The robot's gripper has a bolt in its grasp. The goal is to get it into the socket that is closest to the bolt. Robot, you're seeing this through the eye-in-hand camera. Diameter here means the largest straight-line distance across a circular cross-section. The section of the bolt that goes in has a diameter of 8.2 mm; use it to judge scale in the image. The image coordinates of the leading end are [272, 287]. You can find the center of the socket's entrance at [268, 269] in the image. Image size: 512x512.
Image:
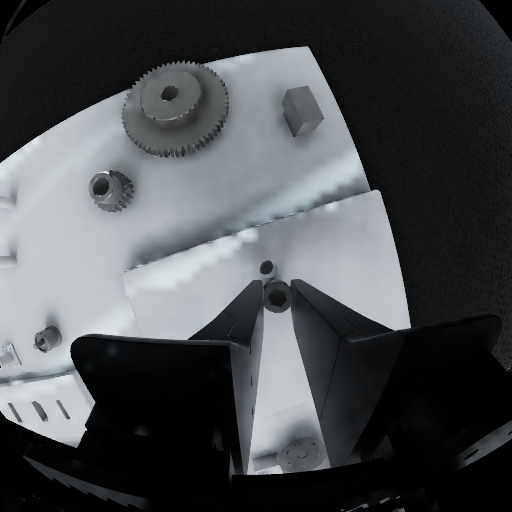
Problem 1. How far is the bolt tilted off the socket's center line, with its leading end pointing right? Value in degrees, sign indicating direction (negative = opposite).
5.4

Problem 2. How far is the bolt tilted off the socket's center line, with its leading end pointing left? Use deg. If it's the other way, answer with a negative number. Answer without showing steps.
-5.4

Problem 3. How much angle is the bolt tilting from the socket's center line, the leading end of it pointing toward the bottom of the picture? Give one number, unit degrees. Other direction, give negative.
1.5

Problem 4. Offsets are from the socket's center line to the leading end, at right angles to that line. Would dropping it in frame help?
No

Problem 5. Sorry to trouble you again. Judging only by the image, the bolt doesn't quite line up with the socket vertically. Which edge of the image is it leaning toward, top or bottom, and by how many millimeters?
Bottom, 9.3 mm

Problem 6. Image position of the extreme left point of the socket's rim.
[259, 269]

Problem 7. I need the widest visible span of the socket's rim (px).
18 px

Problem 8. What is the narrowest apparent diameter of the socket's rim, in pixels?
17 px

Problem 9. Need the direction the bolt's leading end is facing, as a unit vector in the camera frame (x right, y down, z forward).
[0.00, -0.02, 1.00]

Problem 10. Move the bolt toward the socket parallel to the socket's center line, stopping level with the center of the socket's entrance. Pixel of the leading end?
[272, 287]
